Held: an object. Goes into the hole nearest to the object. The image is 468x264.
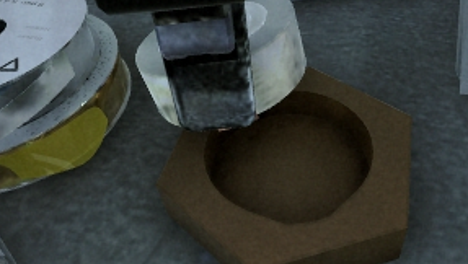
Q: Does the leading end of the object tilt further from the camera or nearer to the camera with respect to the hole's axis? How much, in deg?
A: 9° nearer
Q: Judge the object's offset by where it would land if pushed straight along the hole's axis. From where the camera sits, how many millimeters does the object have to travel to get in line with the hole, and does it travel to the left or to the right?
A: 15.9 mm, to the right
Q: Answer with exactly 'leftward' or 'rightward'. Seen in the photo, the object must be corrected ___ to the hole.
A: rightward
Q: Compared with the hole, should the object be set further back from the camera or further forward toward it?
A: Further forward
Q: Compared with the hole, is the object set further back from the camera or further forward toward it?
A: Further back
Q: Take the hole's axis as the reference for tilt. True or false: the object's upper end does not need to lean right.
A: false
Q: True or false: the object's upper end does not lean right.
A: true
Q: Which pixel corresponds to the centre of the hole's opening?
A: (286, 148)
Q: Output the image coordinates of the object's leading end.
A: (230, 80)
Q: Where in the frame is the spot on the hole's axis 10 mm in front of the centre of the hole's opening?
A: (285, 126)
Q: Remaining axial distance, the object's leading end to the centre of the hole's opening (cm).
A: 1.05 cm
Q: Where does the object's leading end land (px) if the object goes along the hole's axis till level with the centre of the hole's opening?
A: (234, 103)
